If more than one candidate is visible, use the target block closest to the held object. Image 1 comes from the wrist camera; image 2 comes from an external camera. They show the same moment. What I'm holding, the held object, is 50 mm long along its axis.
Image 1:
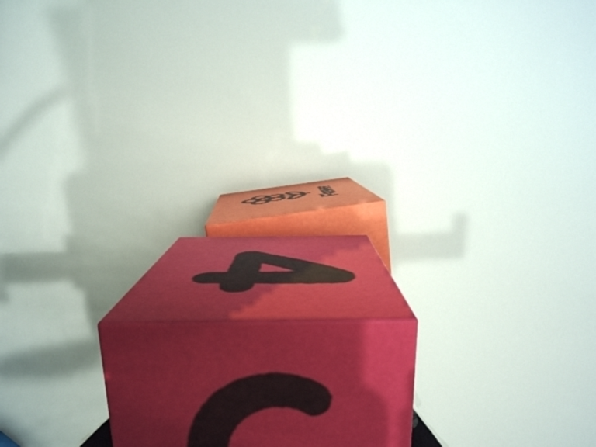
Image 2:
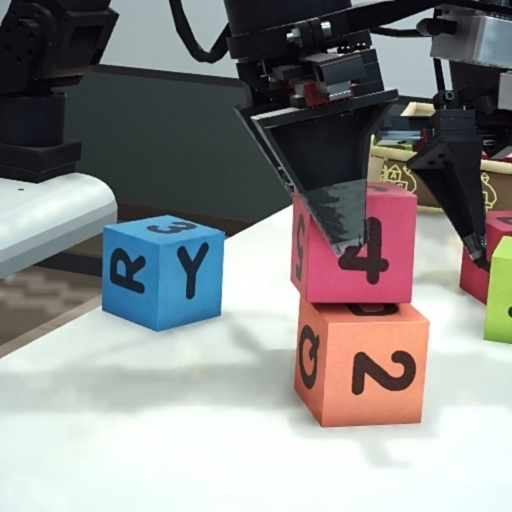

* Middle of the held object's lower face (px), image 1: (275, 321)
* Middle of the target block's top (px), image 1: (307, 296)
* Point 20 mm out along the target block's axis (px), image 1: (316, 328)
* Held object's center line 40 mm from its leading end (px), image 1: (266, 417)
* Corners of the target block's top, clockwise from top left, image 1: (203, 225), (386, 199), (399, 359), (232, 386)
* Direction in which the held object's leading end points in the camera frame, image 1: [-0.01, -0.24, 0.97]
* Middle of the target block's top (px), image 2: (363, 305)
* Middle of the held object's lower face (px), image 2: (348, 291)
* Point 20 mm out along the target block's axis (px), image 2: (366, 265)
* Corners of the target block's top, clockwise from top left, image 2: (299, 291), (395, 289), (431, 321), (328, 323)
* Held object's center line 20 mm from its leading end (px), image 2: (350, 250)
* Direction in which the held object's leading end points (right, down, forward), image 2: [-0.03, 0.98, 0.18]
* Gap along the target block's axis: 4 mm
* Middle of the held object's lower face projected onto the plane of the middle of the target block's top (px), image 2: (348, 299)
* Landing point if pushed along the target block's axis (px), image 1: (274, 315)
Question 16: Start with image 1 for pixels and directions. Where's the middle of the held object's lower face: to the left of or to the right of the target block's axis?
Left
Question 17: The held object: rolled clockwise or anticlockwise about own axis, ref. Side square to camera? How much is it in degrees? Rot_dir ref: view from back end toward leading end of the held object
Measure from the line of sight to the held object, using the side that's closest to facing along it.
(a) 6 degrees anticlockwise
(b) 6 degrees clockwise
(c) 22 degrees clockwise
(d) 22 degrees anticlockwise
a
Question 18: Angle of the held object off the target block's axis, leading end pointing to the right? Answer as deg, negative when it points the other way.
5
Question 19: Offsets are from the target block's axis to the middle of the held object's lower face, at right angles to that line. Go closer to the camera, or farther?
Closer.
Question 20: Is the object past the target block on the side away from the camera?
Yes
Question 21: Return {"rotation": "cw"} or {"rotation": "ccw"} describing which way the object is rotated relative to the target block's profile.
{"rotation": "cw"}
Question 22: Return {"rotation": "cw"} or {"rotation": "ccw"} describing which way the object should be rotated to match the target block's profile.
{"rotation": "ccw"}
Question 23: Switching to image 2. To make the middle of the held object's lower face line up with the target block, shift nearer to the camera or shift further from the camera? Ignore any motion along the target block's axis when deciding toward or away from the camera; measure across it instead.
Nearer
